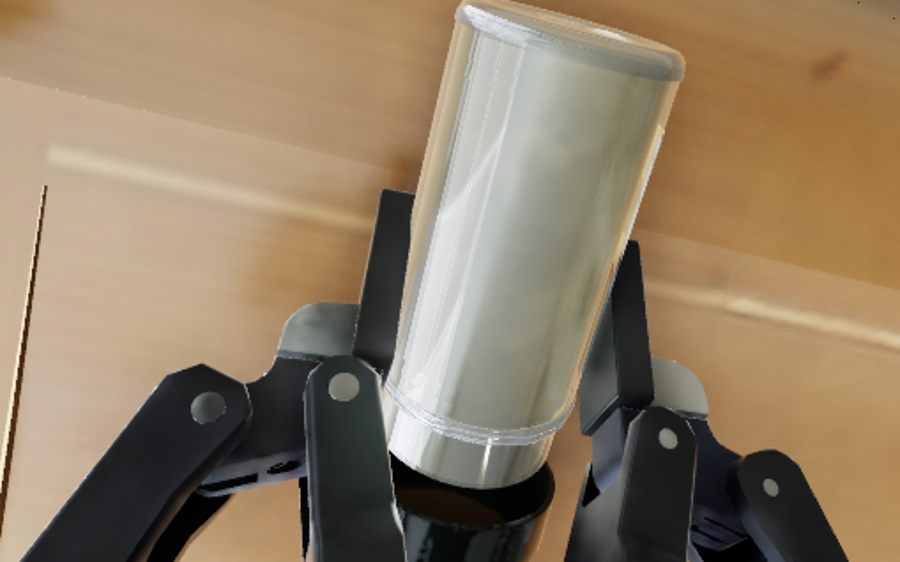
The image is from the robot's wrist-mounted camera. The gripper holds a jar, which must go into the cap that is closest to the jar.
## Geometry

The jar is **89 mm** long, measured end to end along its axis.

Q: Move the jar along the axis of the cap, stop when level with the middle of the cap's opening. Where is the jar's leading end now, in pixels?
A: (454, 458)
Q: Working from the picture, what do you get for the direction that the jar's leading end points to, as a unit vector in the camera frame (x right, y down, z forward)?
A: [-0.25, 0.92, 0.30]
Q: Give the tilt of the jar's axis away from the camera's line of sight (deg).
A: 54°
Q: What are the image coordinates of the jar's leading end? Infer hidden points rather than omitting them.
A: (463, 422)
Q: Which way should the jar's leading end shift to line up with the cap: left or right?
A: right
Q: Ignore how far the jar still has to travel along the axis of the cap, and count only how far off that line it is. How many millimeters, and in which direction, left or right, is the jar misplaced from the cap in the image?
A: 1 mm, left
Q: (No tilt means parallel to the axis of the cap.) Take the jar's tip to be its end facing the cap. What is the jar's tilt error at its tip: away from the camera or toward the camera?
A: The tip is off by 8° away from the camera.
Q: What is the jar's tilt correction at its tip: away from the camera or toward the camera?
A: The tip needs 8° toward the camera.
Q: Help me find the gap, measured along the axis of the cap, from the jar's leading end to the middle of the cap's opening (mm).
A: 9 mm
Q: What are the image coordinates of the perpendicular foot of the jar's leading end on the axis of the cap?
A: (467, 424)
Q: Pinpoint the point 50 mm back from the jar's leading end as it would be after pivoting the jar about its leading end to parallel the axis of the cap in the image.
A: (515, 206)
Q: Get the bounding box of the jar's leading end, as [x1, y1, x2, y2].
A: [374, 369, 549, 488]
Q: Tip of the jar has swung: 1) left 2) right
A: 1
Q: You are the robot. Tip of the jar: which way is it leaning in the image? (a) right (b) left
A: b
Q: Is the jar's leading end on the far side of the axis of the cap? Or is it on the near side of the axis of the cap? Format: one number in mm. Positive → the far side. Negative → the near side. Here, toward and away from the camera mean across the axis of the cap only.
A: 0
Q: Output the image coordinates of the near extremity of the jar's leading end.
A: (447, 483)
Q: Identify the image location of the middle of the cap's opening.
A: (458, 460)
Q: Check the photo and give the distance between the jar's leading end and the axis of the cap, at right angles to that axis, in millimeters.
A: 1 mm
